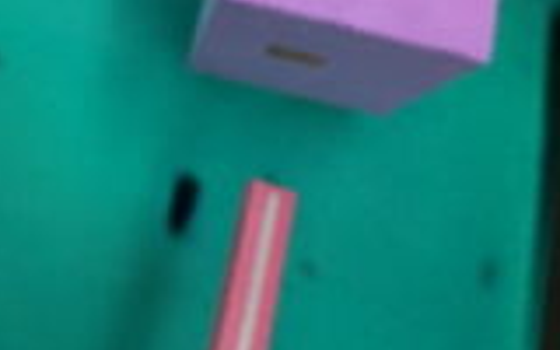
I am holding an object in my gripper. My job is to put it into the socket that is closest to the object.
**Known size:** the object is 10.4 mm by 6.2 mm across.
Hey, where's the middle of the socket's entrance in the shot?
(294, 56)

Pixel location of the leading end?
(271, 188)

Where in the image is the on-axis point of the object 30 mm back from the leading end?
(241, 332)

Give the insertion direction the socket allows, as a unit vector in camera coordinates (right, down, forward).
[0.20, -0.93, 0.30]

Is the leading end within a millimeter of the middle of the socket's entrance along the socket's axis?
no

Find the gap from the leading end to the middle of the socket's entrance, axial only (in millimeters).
30.0 mm

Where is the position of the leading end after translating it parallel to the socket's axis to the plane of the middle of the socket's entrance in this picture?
(297, 56)

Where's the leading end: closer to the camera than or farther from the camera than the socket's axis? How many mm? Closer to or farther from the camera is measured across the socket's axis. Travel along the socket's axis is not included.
Can't tell exactly from this view: somewhere between 6.0 mm closer and 7.0 mm farther. I'd look again from closer, or from another side.

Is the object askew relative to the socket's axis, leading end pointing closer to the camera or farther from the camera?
farther

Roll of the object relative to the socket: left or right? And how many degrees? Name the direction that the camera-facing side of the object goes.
Hard to tell from this view: probably between 8.0° left and 26.0° right. A closer look or another angle would help.
